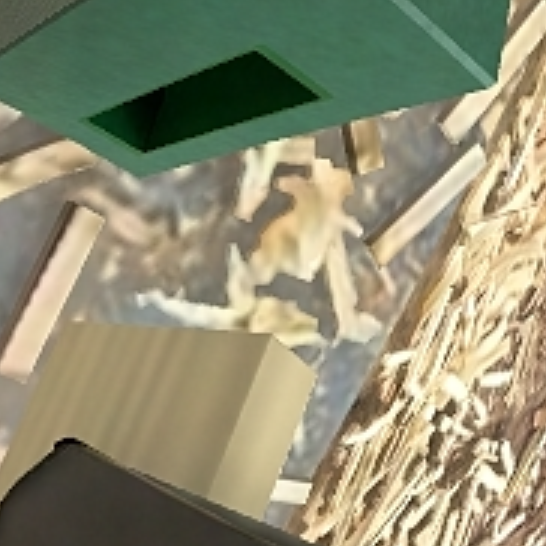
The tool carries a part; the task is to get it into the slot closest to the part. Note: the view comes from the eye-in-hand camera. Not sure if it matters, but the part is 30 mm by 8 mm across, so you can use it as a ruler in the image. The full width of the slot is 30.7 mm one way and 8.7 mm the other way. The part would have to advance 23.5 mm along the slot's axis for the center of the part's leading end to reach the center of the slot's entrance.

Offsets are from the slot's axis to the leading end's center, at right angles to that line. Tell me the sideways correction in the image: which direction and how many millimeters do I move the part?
Left, 7 mm
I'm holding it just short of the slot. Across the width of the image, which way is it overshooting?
To the right.
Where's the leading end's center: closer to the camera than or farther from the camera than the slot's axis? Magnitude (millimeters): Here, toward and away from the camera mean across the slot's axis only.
farther, 3 mm
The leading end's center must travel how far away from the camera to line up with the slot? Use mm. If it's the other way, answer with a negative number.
-3
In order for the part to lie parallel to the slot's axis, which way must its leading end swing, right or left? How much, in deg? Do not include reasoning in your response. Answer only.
left, 5 degrees
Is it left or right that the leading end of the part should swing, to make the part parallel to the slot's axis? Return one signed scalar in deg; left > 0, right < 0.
5
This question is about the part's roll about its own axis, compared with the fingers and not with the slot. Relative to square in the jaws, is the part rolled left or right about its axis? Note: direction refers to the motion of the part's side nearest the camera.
right
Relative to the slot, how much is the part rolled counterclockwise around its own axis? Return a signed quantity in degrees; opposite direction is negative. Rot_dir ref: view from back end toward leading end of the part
-8
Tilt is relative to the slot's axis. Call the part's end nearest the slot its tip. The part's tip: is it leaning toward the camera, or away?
away
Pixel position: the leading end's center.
(181, 343)
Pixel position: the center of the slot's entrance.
(191, 108)
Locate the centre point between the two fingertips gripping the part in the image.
(141, 470)
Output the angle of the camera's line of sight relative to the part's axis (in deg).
73 degrees
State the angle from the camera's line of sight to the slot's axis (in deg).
63 degrees
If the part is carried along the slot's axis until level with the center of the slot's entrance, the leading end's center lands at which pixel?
(245, 140)
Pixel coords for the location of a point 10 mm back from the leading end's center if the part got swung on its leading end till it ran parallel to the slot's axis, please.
(150, 438)
